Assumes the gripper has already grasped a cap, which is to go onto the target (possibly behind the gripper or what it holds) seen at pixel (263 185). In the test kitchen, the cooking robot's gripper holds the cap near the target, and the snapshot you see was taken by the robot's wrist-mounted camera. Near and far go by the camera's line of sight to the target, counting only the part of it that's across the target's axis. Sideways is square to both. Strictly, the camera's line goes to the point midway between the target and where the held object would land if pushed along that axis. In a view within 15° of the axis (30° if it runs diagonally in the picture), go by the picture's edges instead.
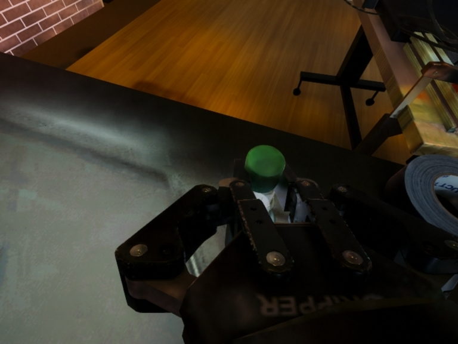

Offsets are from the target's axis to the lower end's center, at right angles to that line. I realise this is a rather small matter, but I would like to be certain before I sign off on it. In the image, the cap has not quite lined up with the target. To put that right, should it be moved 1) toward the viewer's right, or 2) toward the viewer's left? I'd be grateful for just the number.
1
